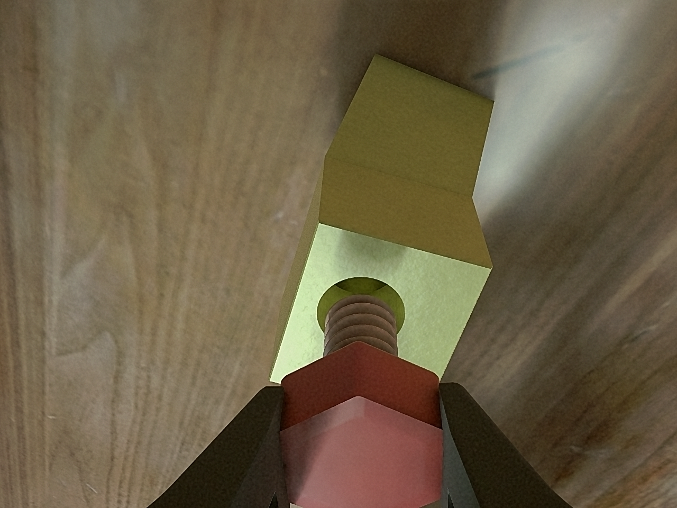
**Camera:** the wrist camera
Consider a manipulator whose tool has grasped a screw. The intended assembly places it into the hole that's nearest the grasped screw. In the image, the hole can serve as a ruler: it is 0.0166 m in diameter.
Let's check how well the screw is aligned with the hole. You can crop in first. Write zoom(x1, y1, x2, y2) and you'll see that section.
zoom(120, 118, 510, 508)
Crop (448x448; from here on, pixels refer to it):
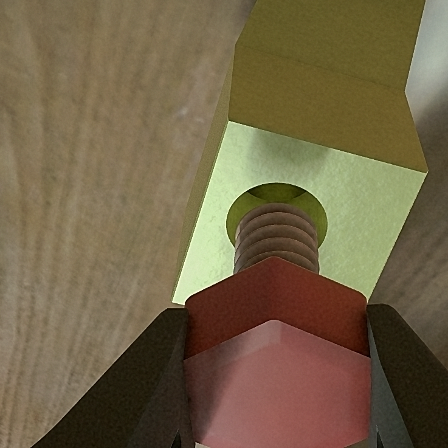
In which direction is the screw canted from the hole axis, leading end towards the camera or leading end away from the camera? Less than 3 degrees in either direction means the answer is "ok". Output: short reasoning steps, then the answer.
If it were straight, the screw would be seen about 35° from end-on
It's seen about 36° from end-on
Its back end leans 36 - 35 = 1° away from the camera, so its leading end points towards the camera
=> ok
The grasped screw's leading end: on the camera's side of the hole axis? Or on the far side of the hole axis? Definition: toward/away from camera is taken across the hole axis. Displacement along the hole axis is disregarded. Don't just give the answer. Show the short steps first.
Leading end at (276, 232), hole at (276, 225)
Gap along the axis ≈ 9.8 mm
Pushed straight in, it lands at (276, 197)
Its miss has a component of 28.5 px towards the camera
Scale that way ≈ 5.15 px/mm
Offset = 28.5 / 5.15 = 5.5 mm
=> Camera's side
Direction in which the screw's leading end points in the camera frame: [0.02, -0.52, 0.85]
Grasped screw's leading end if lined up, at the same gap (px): (276, 262)
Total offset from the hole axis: 5.5 mm
